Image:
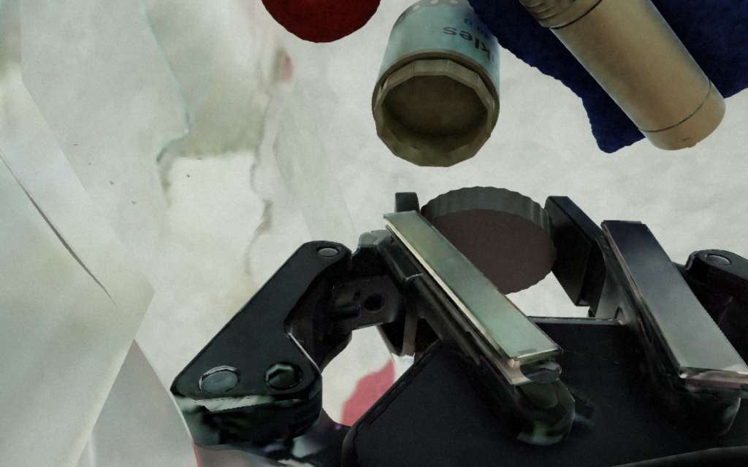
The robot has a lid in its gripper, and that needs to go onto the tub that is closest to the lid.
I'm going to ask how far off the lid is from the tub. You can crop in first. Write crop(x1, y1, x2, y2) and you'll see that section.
crop(320, 0, 630, 310)
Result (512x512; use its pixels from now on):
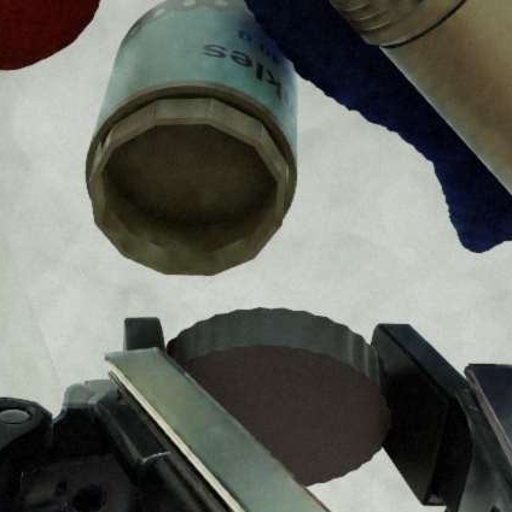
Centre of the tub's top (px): x=185, y=204
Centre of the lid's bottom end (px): x=265, y=388
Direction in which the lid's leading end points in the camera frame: [0.16, -0.77, 0.62]
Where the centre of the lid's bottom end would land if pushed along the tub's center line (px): x=269, y=291
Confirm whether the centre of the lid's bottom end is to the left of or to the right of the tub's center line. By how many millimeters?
Right, 20 mm
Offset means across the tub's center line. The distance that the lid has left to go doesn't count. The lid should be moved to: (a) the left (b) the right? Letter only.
a
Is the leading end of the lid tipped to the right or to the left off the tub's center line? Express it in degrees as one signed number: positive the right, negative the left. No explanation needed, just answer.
-0.5
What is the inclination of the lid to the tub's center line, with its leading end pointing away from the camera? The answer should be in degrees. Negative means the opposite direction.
+0.2
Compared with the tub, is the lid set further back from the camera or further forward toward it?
Further back
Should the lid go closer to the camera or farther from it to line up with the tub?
Closer
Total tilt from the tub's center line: 0.5 degrees
